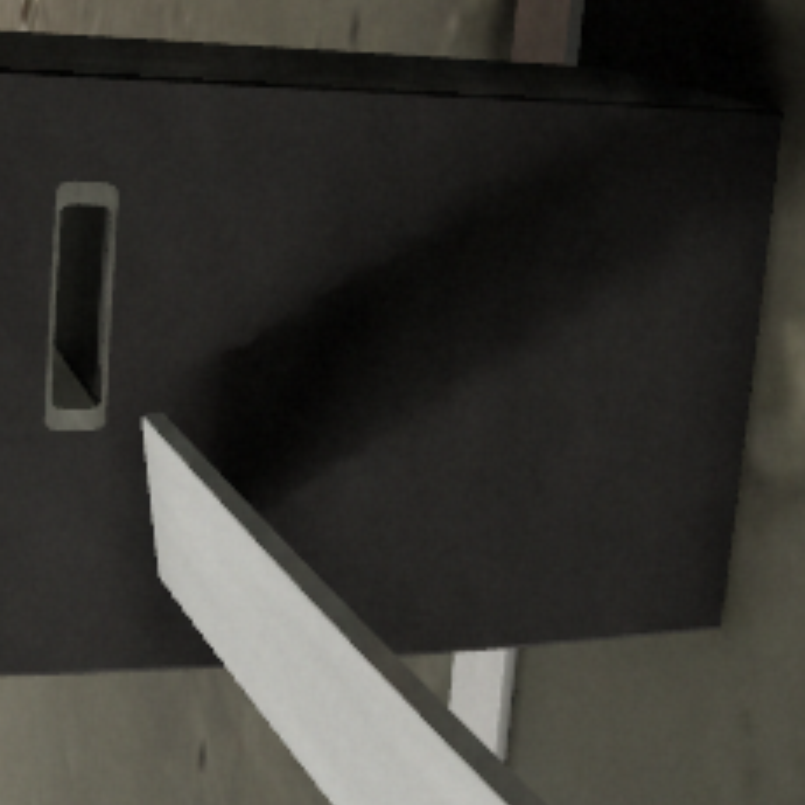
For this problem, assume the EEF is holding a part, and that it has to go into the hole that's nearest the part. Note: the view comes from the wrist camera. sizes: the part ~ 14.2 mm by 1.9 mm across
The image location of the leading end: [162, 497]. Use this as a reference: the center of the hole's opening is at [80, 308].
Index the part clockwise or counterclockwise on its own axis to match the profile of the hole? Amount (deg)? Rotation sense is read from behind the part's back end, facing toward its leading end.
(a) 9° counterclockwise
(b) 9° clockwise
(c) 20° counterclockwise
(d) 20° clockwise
b

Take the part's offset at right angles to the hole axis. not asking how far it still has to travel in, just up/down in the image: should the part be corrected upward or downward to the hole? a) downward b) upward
b

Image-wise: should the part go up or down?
Up

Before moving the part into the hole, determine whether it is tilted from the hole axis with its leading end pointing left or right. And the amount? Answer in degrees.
left, 2°

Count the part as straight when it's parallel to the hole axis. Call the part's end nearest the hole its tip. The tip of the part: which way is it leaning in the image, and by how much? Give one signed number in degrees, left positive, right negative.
2°
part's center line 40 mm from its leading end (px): [339, 707]
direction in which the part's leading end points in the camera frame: [-0.45, -0.13, 0.88]
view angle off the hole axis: 17°
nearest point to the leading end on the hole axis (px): [86, 314]
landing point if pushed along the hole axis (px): [155, 488]
